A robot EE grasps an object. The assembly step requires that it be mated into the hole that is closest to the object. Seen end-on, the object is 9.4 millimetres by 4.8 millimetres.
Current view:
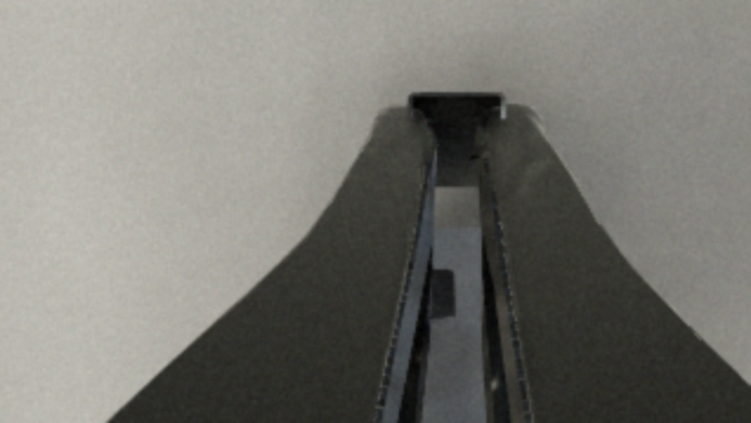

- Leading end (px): [460, 203]
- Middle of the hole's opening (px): [408, 294]
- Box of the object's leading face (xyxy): [417, 183, 503, 224]
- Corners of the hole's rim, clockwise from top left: [362, 271], [454, 268], [455, 317], [361, 320]
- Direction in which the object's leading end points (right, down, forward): [0.02, 0.38, 0.92]
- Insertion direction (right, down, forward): [0.04, 0.51, 0.86]

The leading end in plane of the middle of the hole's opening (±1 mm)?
No
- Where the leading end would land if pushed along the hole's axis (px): [464, 289]

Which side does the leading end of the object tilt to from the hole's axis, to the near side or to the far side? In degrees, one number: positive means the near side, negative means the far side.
-8

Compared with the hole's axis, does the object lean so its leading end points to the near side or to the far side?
Far side

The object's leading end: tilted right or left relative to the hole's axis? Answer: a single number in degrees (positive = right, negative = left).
0

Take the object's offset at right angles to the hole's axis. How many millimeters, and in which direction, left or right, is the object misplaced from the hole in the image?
7 mm, right

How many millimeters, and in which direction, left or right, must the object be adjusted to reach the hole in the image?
7 mm, left

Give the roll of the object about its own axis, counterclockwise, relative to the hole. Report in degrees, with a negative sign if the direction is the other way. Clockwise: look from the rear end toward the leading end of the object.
-2
